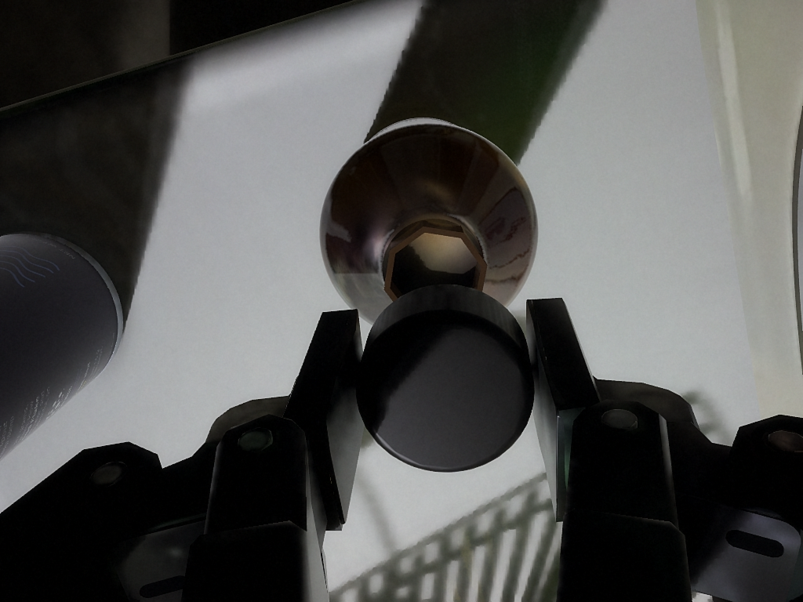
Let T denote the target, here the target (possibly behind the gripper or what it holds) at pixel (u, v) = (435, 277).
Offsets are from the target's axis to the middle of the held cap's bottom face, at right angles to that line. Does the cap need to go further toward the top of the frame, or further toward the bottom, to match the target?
Further toward the top

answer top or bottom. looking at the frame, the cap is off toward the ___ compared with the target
bottom

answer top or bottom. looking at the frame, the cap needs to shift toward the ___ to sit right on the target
top

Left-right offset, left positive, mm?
-0.7 mm

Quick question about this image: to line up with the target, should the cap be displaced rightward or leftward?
It should be displaced leftward.

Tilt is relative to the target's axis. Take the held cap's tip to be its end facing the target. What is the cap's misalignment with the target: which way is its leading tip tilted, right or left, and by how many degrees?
Right, 4 degrees

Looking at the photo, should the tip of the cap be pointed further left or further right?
It should be pointed further left.

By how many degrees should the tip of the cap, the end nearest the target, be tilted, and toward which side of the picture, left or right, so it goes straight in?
4° to the left

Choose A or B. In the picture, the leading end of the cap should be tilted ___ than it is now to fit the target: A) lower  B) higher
A
